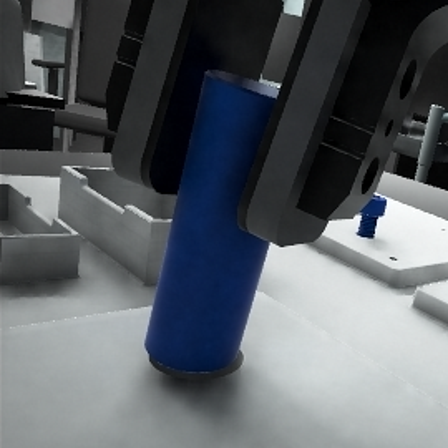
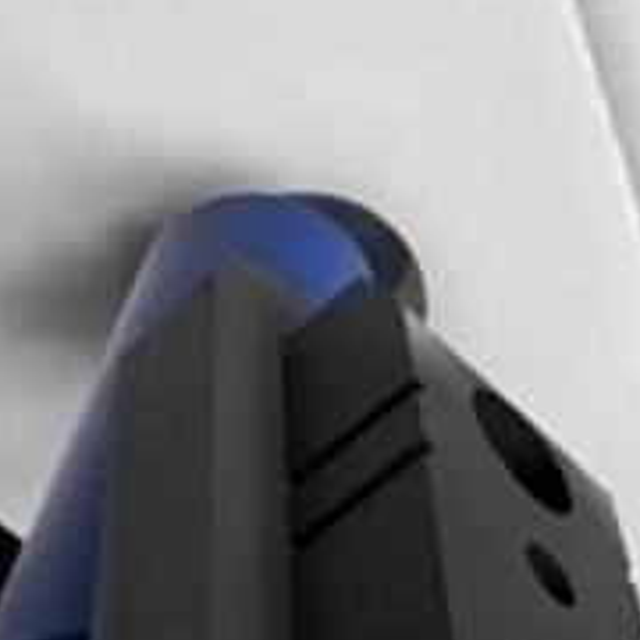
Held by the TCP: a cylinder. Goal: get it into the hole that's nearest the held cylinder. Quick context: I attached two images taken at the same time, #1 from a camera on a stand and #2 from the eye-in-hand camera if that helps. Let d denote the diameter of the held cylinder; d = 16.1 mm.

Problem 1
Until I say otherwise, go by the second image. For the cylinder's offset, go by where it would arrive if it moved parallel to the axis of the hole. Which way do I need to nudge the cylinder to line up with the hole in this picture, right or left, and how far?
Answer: Right, 3 mm
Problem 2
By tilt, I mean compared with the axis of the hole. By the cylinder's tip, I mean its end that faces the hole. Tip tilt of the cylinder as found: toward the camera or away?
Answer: As found, the tip is tilted 4° toward the camera.
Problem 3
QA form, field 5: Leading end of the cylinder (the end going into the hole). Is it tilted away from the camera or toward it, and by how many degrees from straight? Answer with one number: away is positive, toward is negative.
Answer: -4°
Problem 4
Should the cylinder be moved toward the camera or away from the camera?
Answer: away from the camera
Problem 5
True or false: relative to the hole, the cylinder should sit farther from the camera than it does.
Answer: True
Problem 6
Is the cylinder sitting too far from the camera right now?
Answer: No
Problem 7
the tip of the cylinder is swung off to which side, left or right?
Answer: right
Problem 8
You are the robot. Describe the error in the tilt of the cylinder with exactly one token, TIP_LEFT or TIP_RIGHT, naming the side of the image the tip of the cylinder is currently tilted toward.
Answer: TIP_RIGHT
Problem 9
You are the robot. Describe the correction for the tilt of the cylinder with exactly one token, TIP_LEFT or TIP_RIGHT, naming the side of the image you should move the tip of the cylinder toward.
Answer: TIP_LEFT
